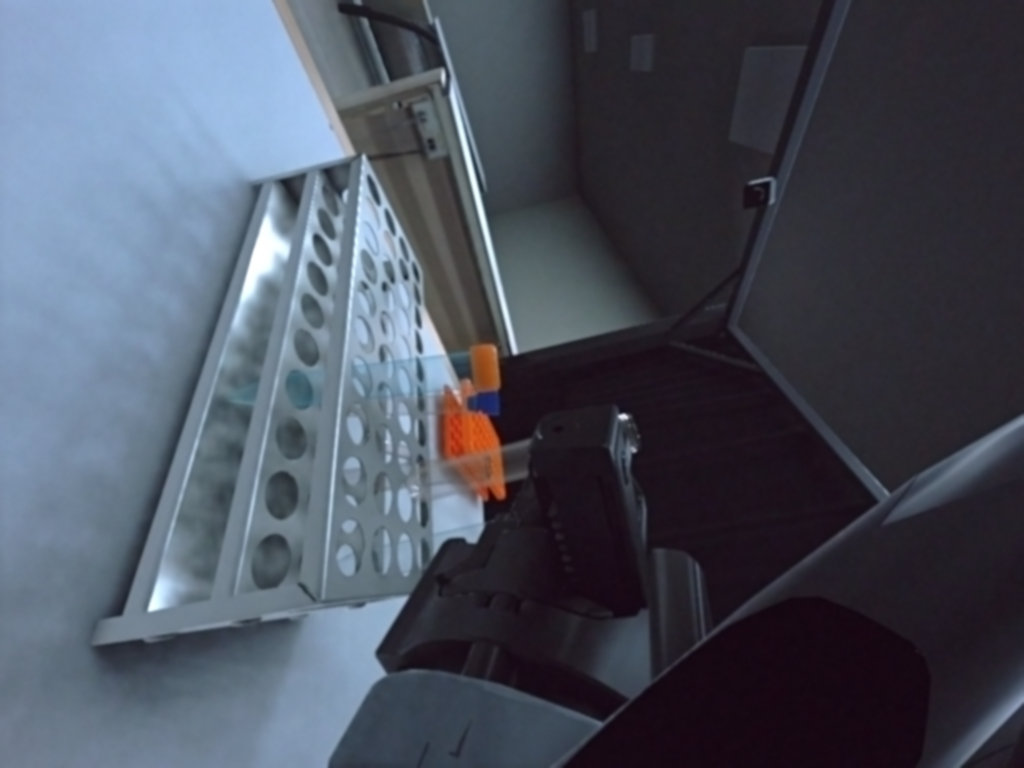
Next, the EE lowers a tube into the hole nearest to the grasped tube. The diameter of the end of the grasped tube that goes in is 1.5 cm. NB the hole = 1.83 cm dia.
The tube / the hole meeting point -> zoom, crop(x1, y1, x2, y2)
crop(350, 380, 570, 600)
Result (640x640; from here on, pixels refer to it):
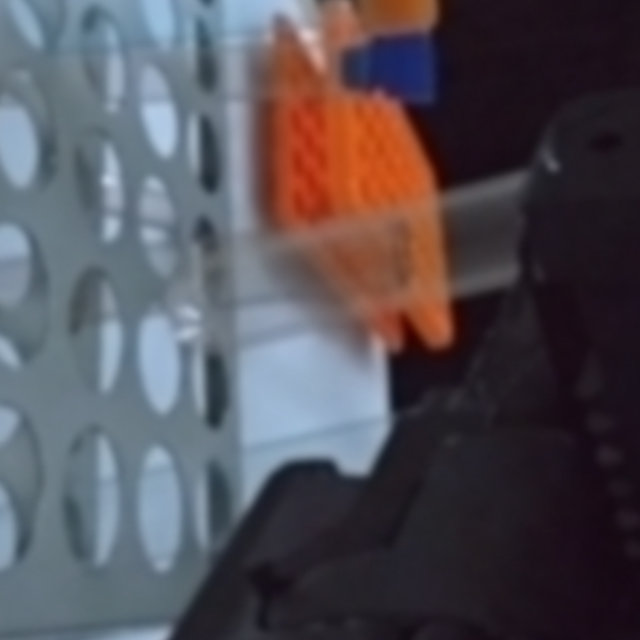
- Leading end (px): (170, 313)
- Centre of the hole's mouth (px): (98, 329)
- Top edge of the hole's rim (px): (92, 267)
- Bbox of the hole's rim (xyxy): [68, 267, 125, 393]
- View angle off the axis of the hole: 64°
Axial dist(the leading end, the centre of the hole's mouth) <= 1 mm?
No
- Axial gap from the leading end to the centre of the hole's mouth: 10.7 mm
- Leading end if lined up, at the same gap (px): (166, 316)
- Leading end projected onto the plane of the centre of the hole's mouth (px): (103, 326)
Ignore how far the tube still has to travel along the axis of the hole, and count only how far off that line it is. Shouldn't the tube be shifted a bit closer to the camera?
Yes
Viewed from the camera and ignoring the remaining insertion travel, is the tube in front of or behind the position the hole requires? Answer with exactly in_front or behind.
behind
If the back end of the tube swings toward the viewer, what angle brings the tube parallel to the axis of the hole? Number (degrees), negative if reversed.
-4
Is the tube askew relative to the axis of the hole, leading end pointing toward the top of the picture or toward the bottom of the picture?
Down
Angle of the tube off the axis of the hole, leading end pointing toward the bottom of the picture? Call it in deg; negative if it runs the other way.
3
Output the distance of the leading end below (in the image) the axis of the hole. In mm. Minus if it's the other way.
-0.3
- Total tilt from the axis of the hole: 5°
